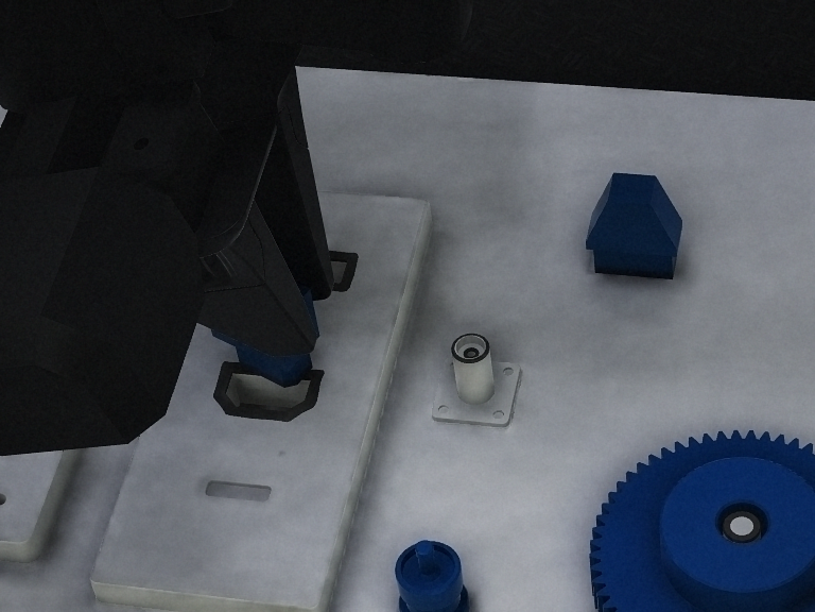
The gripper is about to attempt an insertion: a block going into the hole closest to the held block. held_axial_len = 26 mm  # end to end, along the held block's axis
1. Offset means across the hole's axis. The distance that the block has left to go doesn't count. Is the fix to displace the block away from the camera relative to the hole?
No

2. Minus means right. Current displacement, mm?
-2.9 mm
